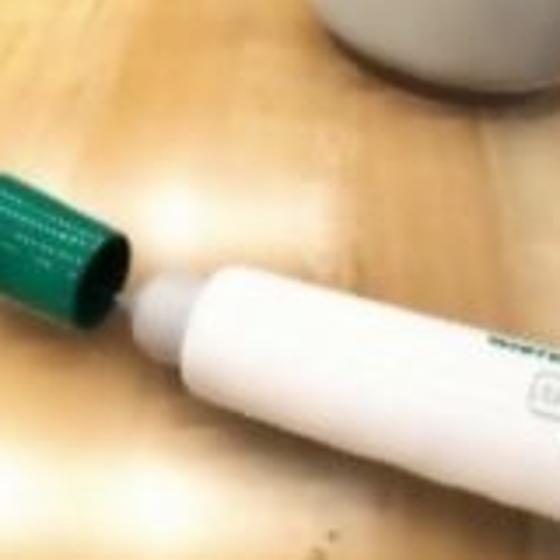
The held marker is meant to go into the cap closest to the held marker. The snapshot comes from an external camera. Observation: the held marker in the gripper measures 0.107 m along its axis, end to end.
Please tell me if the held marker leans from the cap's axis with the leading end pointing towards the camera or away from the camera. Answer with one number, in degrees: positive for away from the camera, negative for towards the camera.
+7
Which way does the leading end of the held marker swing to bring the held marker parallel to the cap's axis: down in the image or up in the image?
Up
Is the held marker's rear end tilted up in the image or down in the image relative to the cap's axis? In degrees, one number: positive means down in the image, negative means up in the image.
-6
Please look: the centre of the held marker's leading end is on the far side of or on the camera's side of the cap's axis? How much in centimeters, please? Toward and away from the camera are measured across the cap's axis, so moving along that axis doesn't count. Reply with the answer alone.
Far side, 0.14 cm
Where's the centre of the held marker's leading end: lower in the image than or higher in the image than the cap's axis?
Lower
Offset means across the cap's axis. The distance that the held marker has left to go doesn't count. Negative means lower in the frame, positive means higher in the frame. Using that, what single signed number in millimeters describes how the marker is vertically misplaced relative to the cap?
-1.1 mm
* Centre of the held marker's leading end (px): (116, 297)
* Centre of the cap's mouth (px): (103, 283)
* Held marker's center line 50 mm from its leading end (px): (469, 408)
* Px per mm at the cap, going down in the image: 7.2
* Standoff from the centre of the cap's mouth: 0.21 cm
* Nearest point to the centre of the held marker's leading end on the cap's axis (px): (115, 289)
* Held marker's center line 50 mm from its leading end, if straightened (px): (451, 452)
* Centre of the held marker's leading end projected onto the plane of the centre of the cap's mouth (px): (103, 292)
